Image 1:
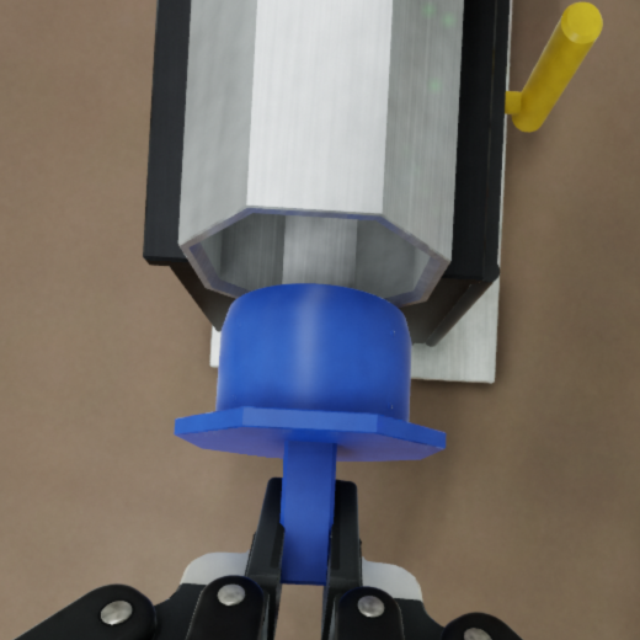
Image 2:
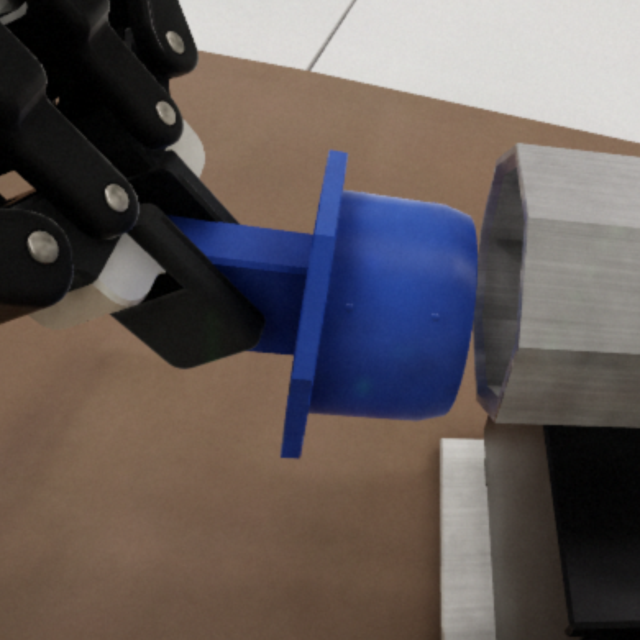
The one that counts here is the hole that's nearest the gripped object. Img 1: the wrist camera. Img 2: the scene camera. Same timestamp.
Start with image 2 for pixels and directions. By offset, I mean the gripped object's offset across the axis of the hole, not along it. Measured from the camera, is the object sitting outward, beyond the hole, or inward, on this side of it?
Outward
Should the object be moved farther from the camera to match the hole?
No
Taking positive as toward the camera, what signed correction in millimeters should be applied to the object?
+8 mm
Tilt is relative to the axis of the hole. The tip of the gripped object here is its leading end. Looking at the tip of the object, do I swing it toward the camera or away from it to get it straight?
Toward
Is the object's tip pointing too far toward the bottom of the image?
Yes
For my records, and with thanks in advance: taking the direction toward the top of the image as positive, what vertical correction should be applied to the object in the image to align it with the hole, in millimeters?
+8 mm
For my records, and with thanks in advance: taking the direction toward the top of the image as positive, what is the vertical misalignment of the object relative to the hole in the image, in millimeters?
-8 mm
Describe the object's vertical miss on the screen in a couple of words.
Too far down
